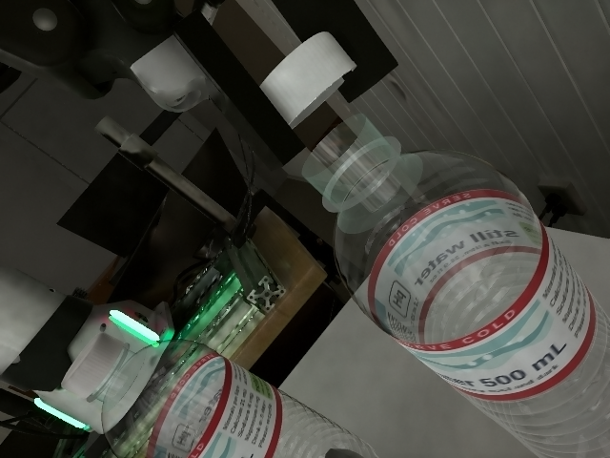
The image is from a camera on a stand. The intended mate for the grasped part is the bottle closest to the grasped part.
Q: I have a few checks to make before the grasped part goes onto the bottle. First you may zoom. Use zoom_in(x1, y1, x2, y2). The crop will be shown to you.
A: zoom_in(220, 10, 440, 230)
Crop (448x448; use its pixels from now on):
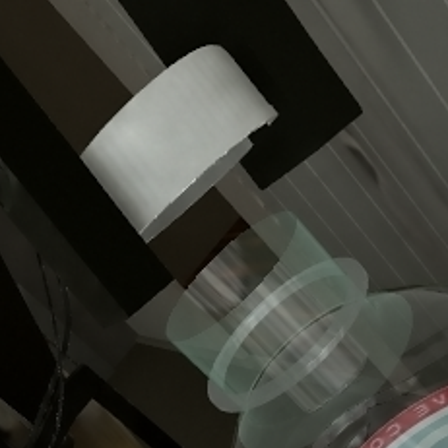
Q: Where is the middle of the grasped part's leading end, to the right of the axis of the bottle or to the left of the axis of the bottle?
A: right
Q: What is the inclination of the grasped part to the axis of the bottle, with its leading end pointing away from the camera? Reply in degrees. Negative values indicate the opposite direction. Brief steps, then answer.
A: If it were straight, the grasped part would be seen about 79° from end-on
It's seen about 94° from end-on
Its tail end leans 94 - 79 = 15° further from the camera, so its leading end points nearer to the camera
So: -15
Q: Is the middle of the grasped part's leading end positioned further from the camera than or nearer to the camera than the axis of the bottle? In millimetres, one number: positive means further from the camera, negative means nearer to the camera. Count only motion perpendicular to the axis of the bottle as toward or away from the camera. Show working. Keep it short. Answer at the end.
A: Leading end at (195, 192), bottle at (279, 329)
Gap along the axis ≈ 22.3 mm
Pushed straight on, it lands at (301, 308)
Its miss has a component of 0.8 px further from the camera
Scale that way ≈ 2.68 px/mm
Offset = 0.8 / 2.68 = 0.3 mm
So: +0.3
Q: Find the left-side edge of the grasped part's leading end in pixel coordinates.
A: (117, 262)
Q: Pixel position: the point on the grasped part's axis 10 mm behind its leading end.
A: (145, 130)
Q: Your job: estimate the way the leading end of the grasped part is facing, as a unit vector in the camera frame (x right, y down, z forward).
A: [0.65, 0.74, 0.16]
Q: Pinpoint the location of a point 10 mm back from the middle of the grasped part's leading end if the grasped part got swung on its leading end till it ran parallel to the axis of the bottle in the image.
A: (141, 132)
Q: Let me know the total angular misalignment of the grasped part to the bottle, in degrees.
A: 16°
